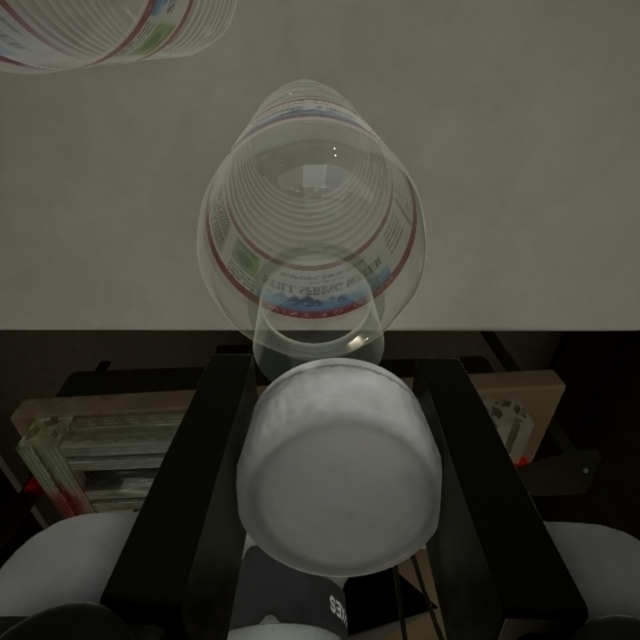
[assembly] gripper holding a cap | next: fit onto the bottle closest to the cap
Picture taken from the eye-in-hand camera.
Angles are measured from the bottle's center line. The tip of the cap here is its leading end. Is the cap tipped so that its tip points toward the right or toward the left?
Its tip points toward the right.
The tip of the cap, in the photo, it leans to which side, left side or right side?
right
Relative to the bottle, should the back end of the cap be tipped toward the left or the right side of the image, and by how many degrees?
Toward the right side, 2 degrees
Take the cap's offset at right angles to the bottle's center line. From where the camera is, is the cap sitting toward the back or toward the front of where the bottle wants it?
back
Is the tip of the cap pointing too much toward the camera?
No
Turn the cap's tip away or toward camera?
toward
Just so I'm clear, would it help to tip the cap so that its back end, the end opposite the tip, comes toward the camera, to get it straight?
No
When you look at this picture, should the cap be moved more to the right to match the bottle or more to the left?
left
